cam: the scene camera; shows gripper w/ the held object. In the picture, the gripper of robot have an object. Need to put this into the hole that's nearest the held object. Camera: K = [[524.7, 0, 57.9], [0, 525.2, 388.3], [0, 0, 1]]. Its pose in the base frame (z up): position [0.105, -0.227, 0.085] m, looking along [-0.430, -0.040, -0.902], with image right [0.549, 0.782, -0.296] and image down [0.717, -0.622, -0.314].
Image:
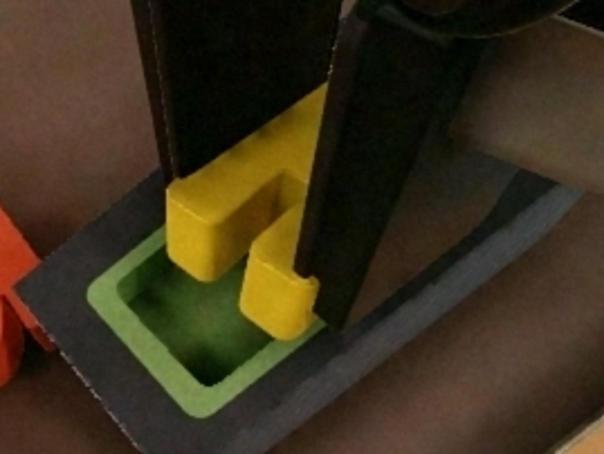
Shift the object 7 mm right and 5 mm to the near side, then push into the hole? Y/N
No. That move goes the wrong way. Tilt the object's rear end 5° left and 5° to the near side, pivoting on its leading end. Twist it 6° clockwise, as seen from its rear end. Shift the object 7 mm left and 5 mm to the near side. Then push it straight in.
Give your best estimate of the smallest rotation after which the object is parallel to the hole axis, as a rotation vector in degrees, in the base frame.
[7, 0, 0]
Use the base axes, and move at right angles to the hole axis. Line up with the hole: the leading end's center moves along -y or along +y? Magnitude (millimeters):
8 mm -y
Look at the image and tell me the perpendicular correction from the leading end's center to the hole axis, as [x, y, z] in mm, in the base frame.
[-2.1, -8.2, 0.0]
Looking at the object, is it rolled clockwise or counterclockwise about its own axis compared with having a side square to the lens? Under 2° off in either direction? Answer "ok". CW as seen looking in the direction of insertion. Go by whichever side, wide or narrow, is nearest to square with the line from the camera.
Clockwise
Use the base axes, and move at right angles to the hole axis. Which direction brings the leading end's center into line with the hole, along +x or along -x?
-x
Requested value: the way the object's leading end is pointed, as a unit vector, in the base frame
[0.00, -0.12, -0.99]
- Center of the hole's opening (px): [243, 267]
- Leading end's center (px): [301, 225]
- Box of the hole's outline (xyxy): [110, 155, 396, 392]
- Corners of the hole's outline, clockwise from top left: [110, 287], [275, 155], [396, 243], [207, 392]
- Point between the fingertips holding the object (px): [304, 198]
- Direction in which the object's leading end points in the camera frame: [0.20, 0.39, 0.90]
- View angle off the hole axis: 31°
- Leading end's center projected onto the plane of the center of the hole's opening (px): [298, 240]
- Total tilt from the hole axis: 7°
